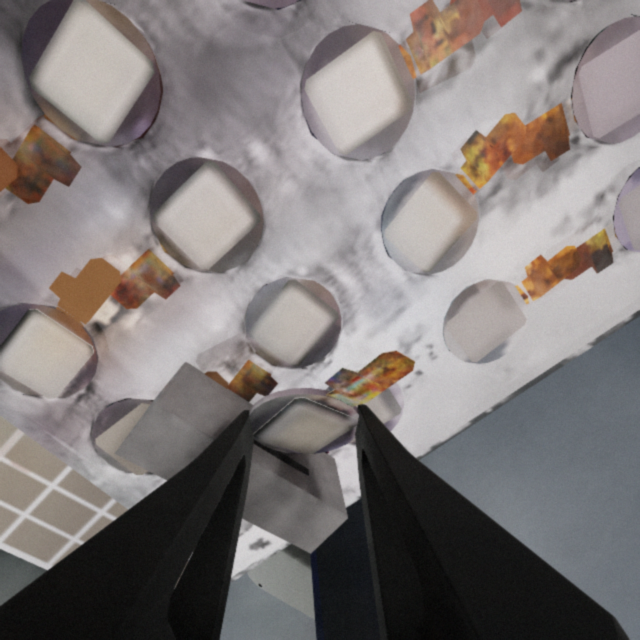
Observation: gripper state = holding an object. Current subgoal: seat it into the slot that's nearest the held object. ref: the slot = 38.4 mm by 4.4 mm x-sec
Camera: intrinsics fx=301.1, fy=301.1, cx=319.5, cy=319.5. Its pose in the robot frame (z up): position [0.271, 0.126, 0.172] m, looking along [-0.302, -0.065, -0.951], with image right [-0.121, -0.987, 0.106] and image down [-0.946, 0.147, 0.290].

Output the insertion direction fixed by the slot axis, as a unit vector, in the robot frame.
[-0.66, 0.75, 0.00]
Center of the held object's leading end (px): [276, 447]
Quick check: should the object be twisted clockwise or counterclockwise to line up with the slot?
clockwise
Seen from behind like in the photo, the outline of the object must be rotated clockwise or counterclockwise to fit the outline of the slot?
clockwise
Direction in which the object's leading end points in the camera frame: [-0.58, 0.60, 0.55]
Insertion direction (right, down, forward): [-0.66, 0.74, 0.15]
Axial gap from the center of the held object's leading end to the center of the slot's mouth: 2.2 mm
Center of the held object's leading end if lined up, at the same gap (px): [276, 447]
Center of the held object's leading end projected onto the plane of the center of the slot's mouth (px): [272, 451]
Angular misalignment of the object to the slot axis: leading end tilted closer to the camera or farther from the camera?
Farther
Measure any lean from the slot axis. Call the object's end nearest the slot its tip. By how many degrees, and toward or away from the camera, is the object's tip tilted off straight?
24 degrees, away from the camera.
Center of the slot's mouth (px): [273, 451]
